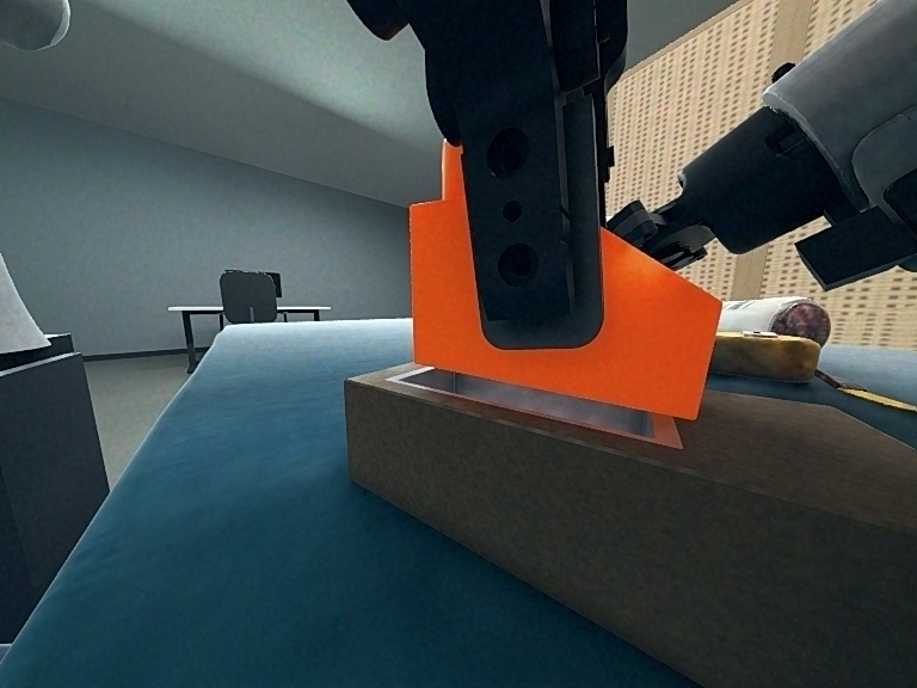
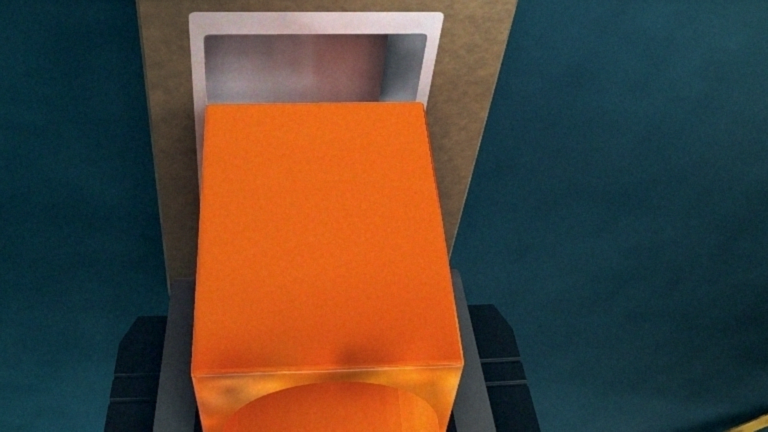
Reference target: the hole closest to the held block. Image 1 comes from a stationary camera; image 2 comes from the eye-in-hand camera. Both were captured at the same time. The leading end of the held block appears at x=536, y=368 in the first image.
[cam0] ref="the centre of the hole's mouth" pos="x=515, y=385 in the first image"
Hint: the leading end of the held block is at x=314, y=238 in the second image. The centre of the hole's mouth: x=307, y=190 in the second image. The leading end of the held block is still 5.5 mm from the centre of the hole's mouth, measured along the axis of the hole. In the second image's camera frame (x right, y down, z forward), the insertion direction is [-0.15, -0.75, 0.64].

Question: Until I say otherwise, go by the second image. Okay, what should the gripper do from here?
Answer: Tilt the held block's rear end 4° to the right and 2° nearer to the camera, pivoting on its leading end. Roll it 3° clockwise, as seen from its rear end. Shift the held block 5.4 mm nearer to the camera. Then slide it straight in.

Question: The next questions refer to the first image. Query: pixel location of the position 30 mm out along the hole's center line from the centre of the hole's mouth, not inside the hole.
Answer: x=519, y=276

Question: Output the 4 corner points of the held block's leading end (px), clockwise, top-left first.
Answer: x=412, y=364, x=464, y=344, x=669, y=373, x=697, y=422

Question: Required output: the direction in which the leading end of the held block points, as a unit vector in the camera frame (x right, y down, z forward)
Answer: [-0.01, 0.97, 0.23]

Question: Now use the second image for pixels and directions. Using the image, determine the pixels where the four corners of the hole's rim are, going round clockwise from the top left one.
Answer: x=203, y=34, x=428, y=33, x=379, y=299, x=216, y=309

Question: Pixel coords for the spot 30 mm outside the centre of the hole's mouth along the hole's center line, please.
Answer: x=328, y=349

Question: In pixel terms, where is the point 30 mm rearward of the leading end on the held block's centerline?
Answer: x=322, y=408

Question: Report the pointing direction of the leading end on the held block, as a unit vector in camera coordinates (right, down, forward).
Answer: [-0.08, -0.78, 0.62]

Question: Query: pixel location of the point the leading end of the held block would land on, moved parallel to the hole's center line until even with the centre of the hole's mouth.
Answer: x=311, y=212

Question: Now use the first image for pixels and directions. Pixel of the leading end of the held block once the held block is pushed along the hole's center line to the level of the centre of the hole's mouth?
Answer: x=535, y=387
